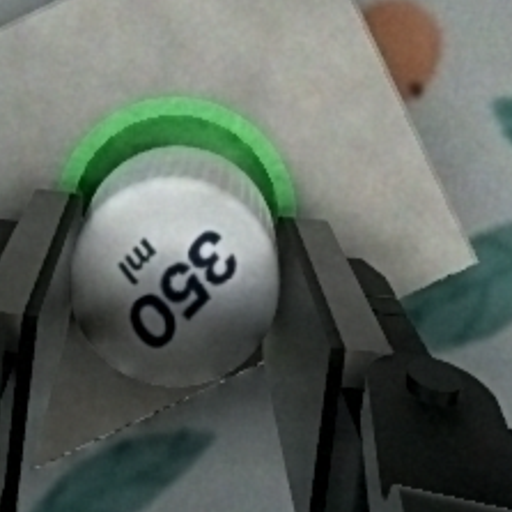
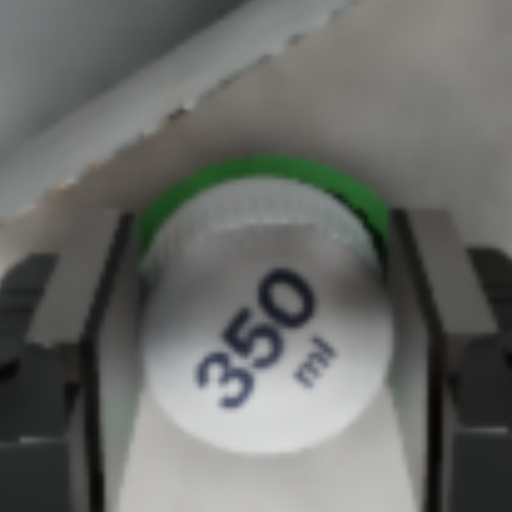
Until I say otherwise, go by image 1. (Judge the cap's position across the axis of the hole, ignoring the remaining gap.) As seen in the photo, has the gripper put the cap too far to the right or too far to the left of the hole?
It has put it too far to the right.
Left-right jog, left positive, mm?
0.8 mm
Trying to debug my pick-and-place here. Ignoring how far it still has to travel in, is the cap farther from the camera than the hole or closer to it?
Farther
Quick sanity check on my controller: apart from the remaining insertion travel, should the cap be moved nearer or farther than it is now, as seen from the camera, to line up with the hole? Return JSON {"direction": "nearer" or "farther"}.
{"direction": "nearer"}
